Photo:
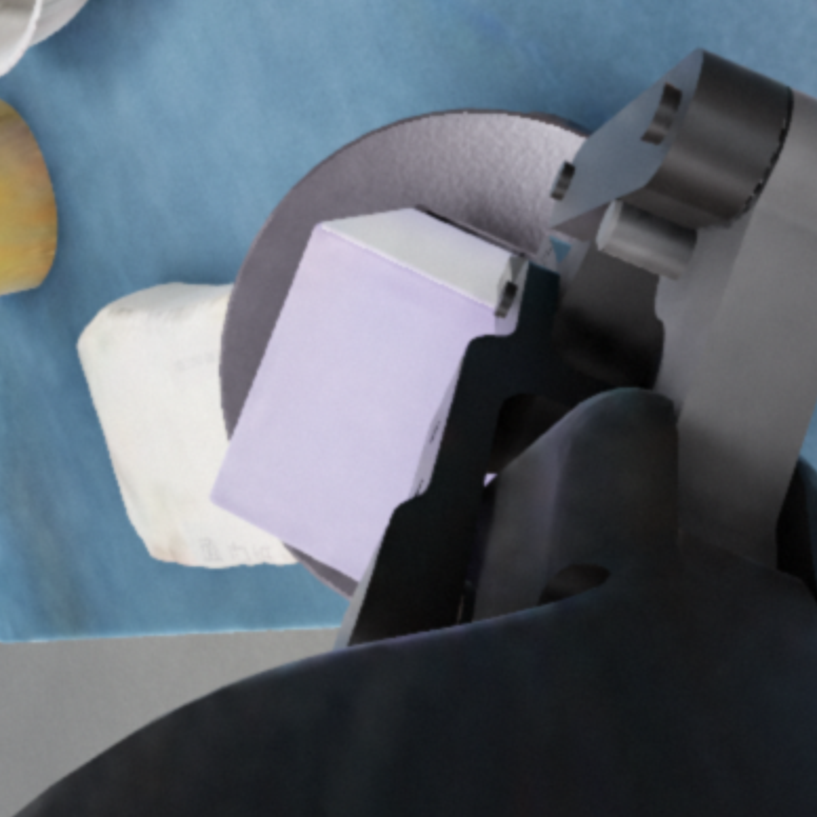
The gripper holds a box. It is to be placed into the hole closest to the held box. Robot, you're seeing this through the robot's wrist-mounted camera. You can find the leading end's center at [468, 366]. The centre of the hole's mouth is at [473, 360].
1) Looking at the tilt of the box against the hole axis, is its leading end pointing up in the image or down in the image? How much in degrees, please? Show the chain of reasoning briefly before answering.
Leading end at [468, 366]
50 mm back along its center line: [390, 430]
If it were straight, that would be at [449, 388]
The difference has a component of 43.3 px down in the image
At about 6.4 px/mm, that's 43.3 / 6.4 = 6.8 mm
Its tail end leans asin(6.8 / 50) = 8° that way, so its leading end points up in the image
Answer: 8 degrees up
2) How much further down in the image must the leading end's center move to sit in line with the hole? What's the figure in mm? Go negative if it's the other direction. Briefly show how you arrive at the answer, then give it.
Leading end at [468, 366], hole at [473, 360]
Gap along the axis ≈ 9.3 mm
Pushed straight in, it lands at [471, 363]
Its miss has a component of 2.8 px down in the image
Scale that way ≈ 4.67 px/mm
Offset = 2.8 / 4.67 = 0.6 mm
Answer: -0.6
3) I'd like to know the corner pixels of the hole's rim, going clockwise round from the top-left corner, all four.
[416, 201], [630, 297], [533, 528], [314, 424]
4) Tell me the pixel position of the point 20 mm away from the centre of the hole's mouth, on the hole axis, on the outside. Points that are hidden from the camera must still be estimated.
[467, 367]
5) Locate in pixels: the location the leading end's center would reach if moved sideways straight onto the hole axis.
[470, 363]
